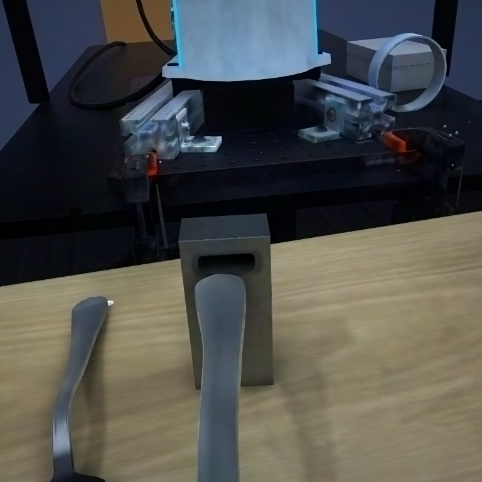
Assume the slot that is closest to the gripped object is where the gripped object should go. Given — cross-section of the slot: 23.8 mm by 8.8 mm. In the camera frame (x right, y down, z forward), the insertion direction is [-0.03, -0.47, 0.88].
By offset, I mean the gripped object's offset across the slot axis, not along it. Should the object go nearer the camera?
Yes
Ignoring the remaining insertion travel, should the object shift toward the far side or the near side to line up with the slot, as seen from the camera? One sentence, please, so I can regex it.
It should shift toward the near side.
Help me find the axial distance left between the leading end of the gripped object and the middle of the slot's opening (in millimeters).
3.2 mm
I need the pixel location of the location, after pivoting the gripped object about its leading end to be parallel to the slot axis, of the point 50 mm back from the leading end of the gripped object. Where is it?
[219, 357]
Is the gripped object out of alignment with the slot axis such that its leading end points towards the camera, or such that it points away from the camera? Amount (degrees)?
0 degrees
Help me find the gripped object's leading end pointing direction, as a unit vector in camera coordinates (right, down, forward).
[-0.04, -0.47, 0.88]
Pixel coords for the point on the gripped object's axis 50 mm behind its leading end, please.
[220, 357]
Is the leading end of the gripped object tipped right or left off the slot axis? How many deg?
left, 1 degree
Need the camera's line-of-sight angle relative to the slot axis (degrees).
31 degrees
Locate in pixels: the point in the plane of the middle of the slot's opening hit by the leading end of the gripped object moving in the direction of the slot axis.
[219, 272]
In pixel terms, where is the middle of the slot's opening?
[226, 263]
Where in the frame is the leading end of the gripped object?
[219, 276]
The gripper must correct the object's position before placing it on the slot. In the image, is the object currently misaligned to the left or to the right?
To the left
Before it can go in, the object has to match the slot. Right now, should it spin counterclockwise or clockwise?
clockwise
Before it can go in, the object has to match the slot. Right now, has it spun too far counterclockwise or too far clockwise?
counterclockwise
